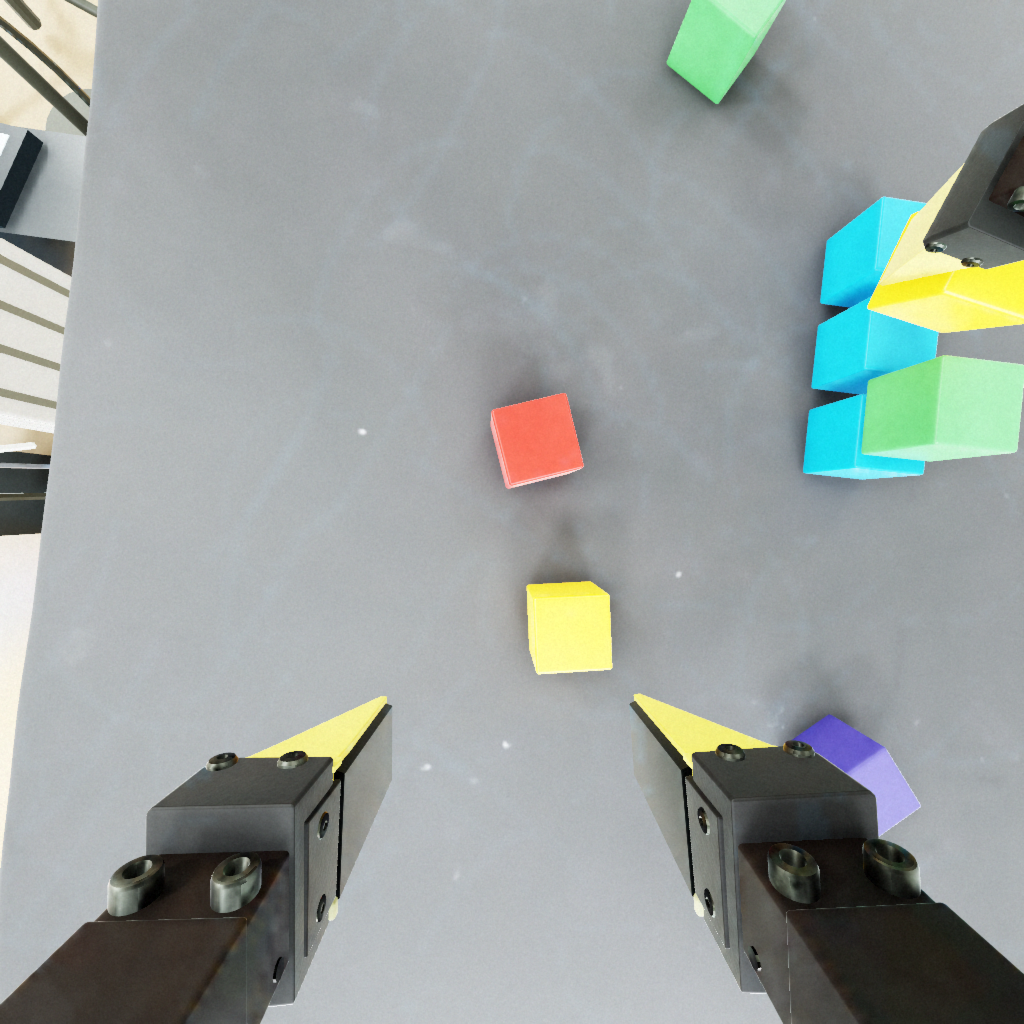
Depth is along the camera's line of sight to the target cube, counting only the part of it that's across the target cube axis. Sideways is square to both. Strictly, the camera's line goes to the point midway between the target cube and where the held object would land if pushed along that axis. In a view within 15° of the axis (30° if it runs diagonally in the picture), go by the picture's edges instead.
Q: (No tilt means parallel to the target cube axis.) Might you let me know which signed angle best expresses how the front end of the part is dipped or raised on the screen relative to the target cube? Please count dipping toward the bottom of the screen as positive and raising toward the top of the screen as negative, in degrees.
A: -12.6°
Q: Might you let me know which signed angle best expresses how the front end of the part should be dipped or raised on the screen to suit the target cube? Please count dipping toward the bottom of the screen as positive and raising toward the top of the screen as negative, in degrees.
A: +12.6°
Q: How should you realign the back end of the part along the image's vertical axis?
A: Tilt it up
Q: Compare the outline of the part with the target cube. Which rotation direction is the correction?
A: Counterclockwise
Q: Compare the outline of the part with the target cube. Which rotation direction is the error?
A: Clockwise
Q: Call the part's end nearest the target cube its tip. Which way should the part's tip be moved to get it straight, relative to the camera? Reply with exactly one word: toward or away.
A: toward
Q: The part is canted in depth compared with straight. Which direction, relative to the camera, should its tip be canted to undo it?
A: Toward the camera
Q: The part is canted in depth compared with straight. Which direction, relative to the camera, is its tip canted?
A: Away from the camera
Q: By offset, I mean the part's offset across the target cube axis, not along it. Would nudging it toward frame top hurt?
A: Yes
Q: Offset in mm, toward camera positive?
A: 11.9 mm
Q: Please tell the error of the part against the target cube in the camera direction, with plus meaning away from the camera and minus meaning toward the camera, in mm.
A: -11.9 mm
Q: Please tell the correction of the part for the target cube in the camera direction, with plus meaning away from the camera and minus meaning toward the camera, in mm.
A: +11.9 mm
